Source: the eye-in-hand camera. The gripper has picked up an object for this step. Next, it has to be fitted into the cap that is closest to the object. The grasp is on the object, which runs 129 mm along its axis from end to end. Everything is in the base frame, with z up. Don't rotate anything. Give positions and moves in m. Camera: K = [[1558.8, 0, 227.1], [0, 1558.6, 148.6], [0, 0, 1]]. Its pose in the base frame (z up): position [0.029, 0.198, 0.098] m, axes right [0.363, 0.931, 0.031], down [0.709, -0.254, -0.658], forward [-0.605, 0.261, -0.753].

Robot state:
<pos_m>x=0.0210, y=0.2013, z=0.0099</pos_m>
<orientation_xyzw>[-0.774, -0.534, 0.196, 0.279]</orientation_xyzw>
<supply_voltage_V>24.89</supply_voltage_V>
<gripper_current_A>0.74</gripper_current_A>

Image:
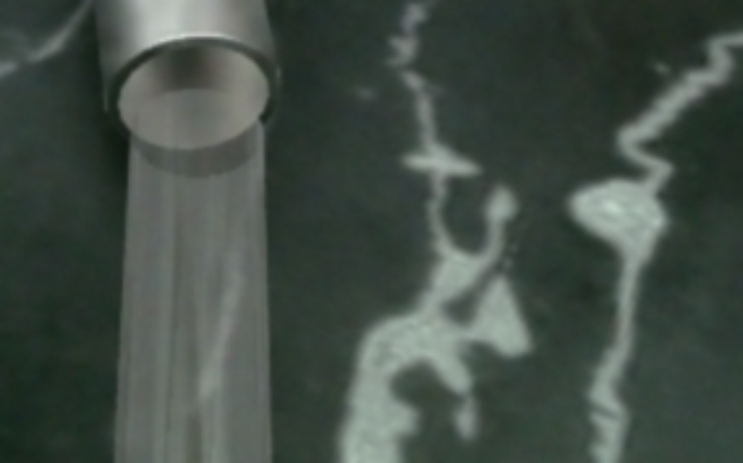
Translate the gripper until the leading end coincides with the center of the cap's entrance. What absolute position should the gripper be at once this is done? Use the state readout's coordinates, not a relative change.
x=0.0192, y=0.2017, z=0.0120
